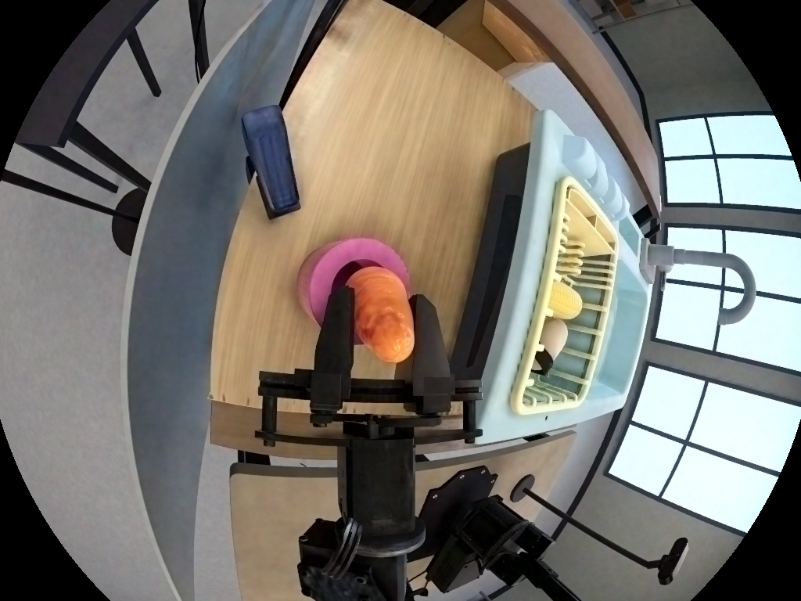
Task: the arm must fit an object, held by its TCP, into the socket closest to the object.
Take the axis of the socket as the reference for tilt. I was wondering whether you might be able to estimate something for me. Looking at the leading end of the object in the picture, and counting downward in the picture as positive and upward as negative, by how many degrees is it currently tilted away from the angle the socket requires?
-17°
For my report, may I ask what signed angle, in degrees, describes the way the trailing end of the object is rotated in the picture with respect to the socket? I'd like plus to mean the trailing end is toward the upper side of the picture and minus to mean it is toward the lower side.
-17°
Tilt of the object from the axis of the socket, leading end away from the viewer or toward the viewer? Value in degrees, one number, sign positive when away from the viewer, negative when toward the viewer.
8
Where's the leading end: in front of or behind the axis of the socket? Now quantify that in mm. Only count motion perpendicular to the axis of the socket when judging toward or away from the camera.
Behind, 3.0 mm
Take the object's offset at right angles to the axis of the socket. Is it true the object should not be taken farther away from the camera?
Yes
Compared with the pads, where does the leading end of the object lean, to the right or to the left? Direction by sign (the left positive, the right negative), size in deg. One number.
1
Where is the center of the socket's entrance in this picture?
[363, 292]
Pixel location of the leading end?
[372, 294]
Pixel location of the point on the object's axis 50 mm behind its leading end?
[393, 341]
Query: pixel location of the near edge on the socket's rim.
[332, 283]
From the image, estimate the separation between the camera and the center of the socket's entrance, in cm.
15.6 cm
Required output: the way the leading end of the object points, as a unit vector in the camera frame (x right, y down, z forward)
[-0.24, -0.37, 0.90]
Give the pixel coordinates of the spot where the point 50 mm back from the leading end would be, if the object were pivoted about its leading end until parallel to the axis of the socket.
[423, 309]
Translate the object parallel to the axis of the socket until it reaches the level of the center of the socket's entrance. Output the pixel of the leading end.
[368, 293]
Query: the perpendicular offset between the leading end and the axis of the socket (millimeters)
3.0 mm
